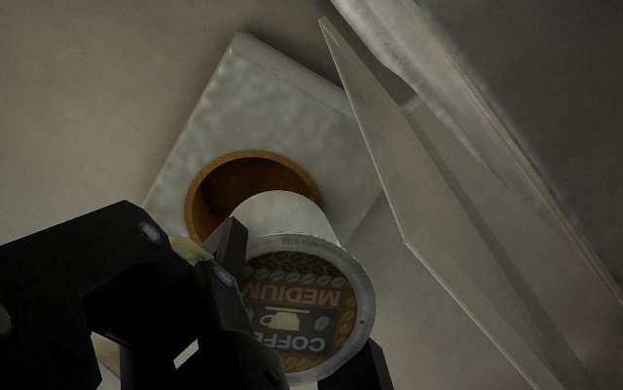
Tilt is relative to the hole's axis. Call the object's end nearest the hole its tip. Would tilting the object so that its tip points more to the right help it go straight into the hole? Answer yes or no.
yes

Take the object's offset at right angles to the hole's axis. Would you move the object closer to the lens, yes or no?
Yes

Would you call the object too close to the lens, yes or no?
No

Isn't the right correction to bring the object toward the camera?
Yes

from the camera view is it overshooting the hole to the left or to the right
to the right

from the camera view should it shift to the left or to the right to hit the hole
to the left

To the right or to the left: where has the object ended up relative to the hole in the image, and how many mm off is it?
To the right, 8.3 mm
